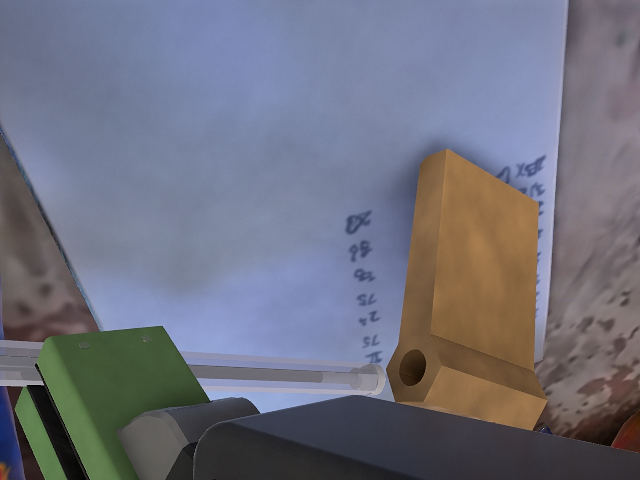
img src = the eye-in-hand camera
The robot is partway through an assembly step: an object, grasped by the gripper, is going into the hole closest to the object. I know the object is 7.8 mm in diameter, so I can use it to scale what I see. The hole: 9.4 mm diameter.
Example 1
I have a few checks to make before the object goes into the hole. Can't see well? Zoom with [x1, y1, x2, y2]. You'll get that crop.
[260, 260, 460, 460]
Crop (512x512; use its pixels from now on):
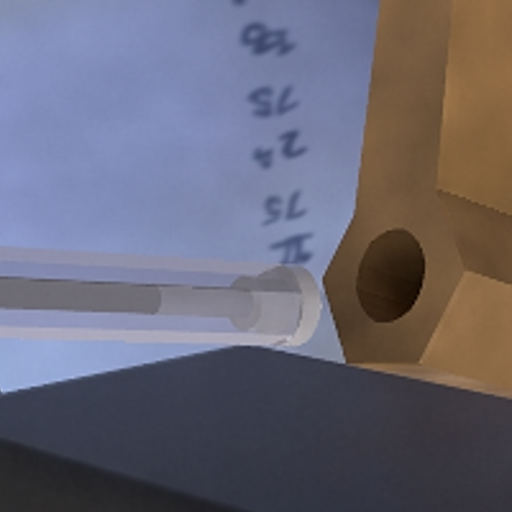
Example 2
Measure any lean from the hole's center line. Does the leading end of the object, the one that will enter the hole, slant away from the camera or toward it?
away
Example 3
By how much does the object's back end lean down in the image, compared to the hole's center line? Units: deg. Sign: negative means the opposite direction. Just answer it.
10
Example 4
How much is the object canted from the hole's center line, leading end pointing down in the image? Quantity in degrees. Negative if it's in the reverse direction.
-10
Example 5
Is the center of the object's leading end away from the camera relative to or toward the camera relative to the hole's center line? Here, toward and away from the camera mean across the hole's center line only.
away
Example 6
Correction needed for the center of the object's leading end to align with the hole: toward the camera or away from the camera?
toward
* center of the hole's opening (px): [390, 275]
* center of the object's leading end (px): [298, 305]
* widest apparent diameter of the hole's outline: 98 px
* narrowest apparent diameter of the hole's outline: 66 px
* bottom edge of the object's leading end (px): [293, 345]
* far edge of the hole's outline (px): [358, 266]
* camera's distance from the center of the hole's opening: 17.4 cm
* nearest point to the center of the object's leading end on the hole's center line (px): [329, 256]
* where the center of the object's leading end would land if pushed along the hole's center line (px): [360, 323]
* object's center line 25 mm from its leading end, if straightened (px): [95, 246]
